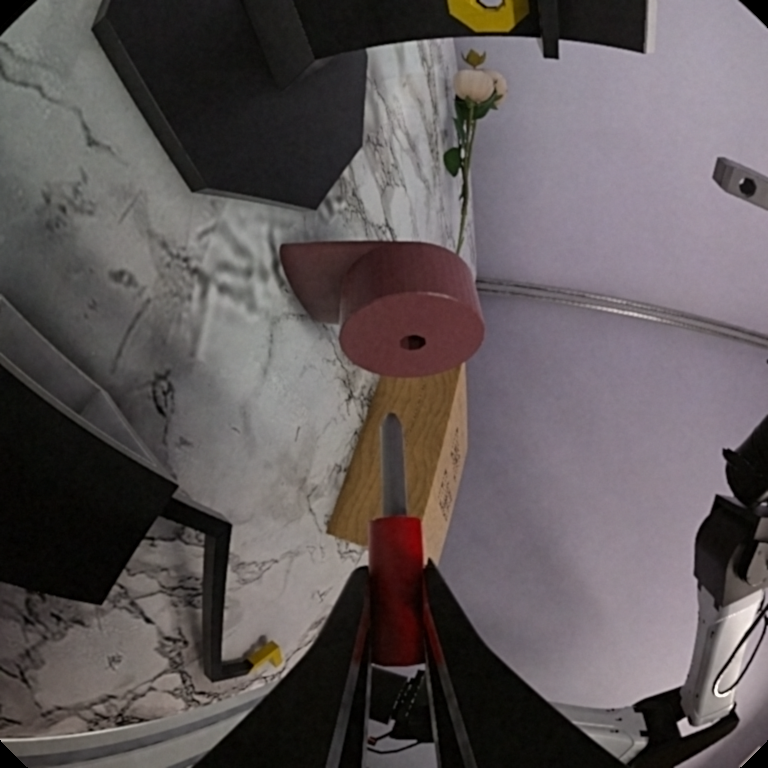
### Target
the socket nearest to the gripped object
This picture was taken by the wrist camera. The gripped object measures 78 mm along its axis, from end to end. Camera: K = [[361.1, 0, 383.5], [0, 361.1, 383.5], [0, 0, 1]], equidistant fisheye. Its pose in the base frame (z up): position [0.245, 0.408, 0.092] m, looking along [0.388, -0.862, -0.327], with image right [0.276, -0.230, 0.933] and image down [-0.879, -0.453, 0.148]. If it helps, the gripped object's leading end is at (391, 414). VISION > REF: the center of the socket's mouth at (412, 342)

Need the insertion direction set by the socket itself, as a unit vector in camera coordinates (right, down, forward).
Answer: [-0.02, -0.88, 0.47]
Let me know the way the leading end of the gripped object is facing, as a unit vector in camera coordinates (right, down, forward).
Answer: [-0.03, -0.83, 0.56]
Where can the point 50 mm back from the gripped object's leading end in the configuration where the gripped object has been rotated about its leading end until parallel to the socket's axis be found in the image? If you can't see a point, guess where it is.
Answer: (396, 568)
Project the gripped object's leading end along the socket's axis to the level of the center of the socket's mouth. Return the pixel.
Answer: (388, 347)
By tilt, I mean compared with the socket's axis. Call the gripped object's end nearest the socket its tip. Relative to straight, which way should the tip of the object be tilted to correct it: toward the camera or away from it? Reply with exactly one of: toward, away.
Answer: toward
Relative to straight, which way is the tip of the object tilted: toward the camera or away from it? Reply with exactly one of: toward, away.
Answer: away
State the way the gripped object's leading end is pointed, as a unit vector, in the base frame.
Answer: [0.94, -0.10, -0.33]
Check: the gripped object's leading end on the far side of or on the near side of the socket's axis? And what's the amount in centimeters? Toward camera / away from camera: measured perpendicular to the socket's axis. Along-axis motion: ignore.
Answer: Far side, 0.2 cm
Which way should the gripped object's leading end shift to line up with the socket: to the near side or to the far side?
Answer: Near side
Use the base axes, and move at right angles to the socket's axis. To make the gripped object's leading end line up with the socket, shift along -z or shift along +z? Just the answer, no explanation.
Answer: +z
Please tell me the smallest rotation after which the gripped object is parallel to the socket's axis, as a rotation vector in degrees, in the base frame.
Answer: [2, -1, 5]
